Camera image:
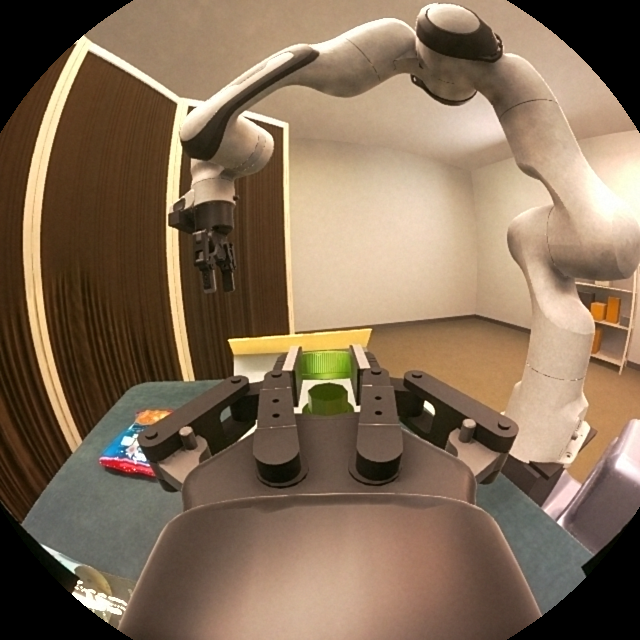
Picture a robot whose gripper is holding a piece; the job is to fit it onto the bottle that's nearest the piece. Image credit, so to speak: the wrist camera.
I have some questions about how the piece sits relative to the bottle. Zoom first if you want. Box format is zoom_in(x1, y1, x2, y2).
zoom_in(280, 310, 380, 410)
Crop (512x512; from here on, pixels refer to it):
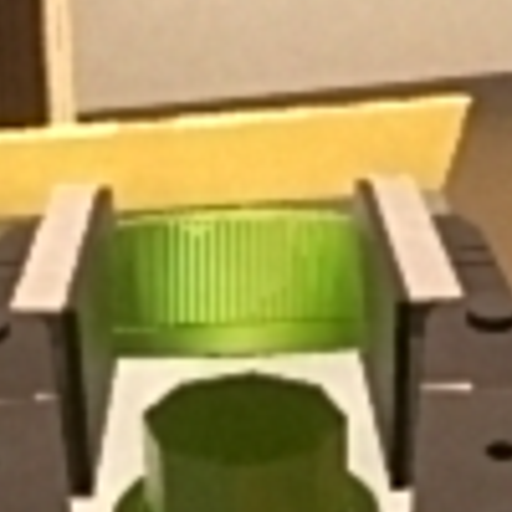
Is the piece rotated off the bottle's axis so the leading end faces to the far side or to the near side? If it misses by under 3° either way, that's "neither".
Near side
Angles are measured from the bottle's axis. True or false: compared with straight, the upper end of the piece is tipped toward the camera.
False
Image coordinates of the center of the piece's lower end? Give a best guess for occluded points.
(238, 356)
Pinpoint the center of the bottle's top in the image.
(244, 415)
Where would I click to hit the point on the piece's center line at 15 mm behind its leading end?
(234, 230)
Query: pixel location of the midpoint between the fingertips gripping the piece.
(236, 277)
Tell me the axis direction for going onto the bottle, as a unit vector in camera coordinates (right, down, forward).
[0.03, 0.98, 0.21]
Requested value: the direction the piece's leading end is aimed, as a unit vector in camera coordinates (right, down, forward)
[0.03, 0.97, -0.24]
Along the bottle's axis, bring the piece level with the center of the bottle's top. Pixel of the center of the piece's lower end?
(240, 415)
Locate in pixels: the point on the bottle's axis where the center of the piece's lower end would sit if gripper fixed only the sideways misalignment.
(242, 356)
